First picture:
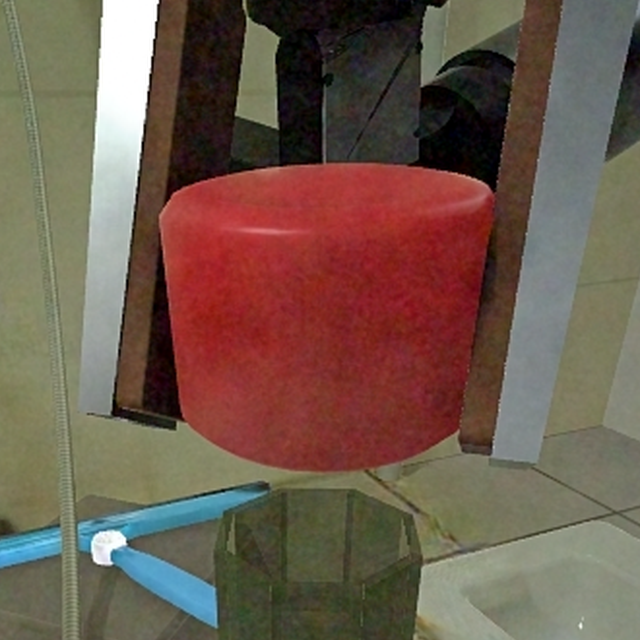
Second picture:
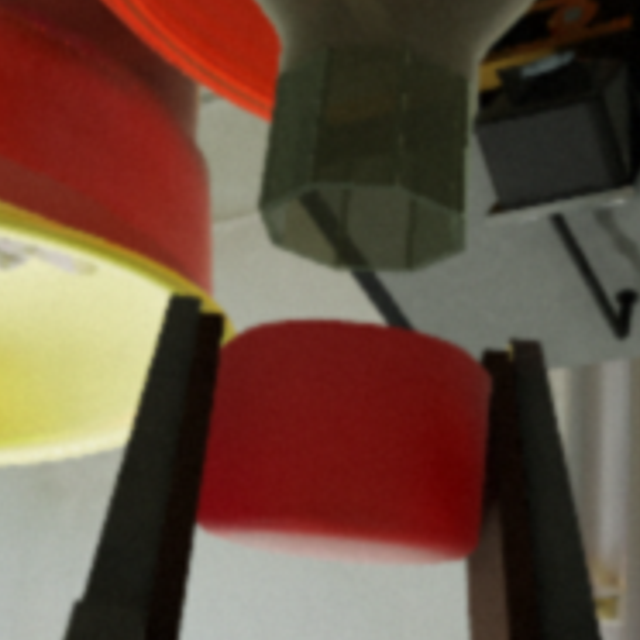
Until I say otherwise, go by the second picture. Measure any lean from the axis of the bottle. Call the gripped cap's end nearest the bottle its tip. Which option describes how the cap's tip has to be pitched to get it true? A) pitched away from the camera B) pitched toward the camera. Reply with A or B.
A
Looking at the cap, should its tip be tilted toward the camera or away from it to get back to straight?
away
